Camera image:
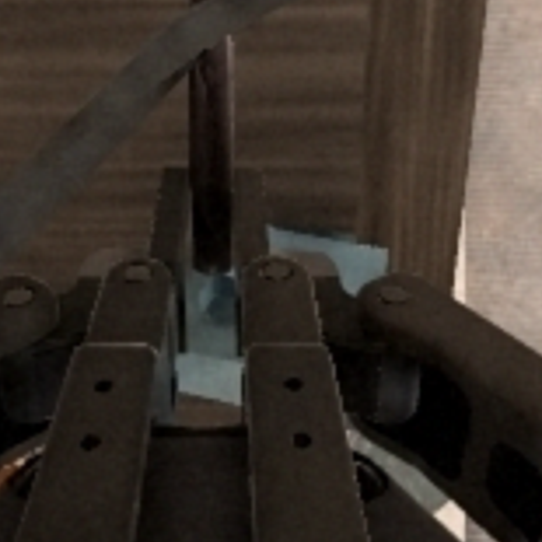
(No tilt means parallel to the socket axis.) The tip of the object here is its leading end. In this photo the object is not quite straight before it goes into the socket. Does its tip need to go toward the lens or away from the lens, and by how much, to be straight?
Away from the lens, 18.8°
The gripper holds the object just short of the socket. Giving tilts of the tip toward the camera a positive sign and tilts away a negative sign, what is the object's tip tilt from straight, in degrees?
+18.8°
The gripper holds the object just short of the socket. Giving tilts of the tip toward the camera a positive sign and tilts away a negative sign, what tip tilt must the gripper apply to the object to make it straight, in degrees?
-18.8°
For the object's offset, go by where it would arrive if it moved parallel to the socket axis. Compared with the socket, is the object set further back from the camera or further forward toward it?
Further forward
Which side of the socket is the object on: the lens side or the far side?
the lens side
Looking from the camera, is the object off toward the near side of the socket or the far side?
Near side
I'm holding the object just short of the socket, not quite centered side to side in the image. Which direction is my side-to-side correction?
Rightward.
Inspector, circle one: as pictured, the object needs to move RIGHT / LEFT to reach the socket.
Right
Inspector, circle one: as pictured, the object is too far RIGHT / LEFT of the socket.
Left
